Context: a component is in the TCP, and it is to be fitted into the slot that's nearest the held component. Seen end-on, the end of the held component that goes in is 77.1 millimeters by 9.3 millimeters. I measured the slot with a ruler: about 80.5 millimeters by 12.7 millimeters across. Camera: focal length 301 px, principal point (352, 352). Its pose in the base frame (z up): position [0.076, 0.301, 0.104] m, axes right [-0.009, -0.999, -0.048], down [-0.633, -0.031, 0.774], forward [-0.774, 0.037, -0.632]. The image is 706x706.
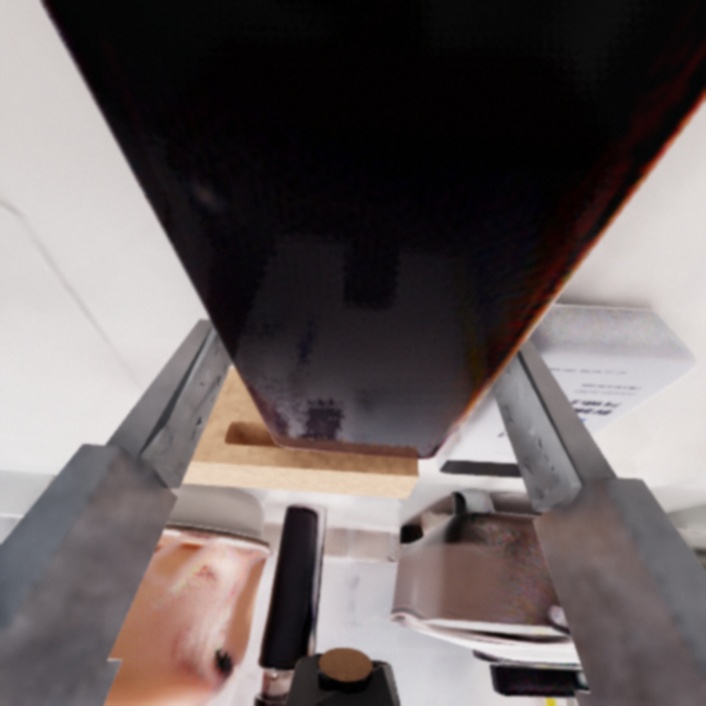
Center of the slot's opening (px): (304, 437)
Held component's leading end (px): (356, 447)
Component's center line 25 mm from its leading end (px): (357, 426)
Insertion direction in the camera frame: [-0.01, 0.63, 0.77]
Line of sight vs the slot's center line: 25°
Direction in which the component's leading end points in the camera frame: [-0.02, 0.60, 0.80]
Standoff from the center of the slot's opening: 2.0 mm
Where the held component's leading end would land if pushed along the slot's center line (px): (356, 448)
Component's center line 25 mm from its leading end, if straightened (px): (357, 424)
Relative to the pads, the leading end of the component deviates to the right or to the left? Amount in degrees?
1° right
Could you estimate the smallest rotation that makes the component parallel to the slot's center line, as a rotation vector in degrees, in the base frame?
[0, 3, 1]
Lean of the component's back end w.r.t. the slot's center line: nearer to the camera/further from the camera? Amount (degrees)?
3° nearer
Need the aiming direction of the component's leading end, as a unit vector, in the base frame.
[-1.00, 0.03, -0.05]
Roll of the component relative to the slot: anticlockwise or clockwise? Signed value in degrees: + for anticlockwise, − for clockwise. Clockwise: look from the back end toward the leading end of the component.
-1
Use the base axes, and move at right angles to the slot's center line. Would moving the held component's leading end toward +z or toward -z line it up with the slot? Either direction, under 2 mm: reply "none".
-z
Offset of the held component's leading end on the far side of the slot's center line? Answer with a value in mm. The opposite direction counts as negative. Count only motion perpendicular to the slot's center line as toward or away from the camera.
-10.3
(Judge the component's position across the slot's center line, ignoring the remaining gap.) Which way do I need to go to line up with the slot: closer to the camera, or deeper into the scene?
Deeper into the scene.
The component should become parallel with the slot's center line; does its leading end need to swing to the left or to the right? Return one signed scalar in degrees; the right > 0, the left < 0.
0
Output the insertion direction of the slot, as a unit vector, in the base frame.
[-1.00, 0.02, 0.00]
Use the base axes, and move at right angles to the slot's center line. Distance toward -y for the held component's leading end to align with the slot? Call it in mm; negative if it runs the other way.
-26.4
